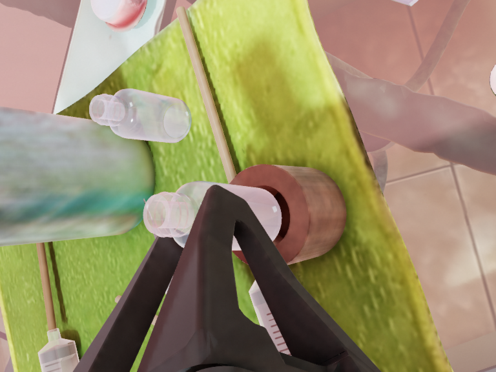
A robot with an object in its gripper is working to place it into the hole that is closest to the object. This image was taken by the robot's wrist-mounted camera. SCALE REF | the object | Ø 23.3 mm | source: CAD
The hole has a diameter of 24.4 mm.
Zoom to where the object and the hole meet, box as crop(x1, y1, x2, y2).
crop(160, 90, 360, 290)
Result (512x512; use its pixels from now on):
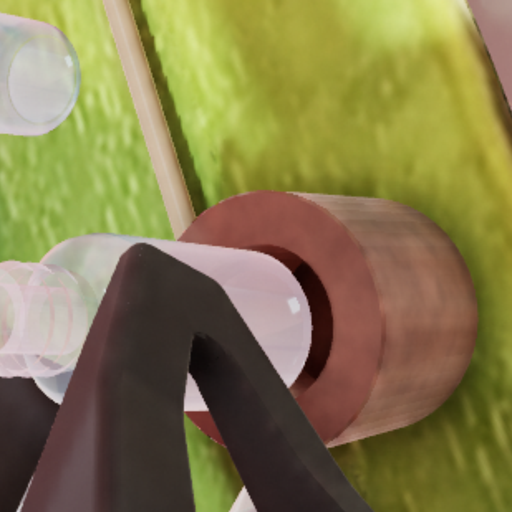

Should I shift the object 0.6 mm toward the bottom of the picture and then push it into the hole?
Not yet. That move goes the wrong way. Swing the object's tail end 5 degrees toward the bottom of the picture and 5 degrees to the near side, pivoting on its leading end. Move the object 0.6 mm toward the top of the picture. Then slide it straight in.

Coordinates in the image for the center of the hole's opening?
(261, 324)

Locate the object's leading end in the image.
(253, 329)

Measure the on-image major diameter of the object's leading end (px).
150

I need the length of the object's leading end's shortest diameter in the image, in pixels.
120

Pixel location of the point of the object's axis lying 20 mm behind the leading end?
(166, 325)

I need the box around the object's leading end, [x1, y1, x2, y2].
[195, 255, 316, 404]

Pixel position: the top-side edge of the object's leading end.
(249, 255)

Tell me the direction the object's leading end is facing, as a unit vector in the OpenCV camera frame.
[0.61, 0.08, 0.79]

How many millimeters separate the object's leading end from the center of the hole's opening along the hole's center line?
1.6 mm

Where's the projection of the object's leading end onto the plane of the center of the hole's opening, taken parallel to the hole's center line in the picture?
(259, 329)
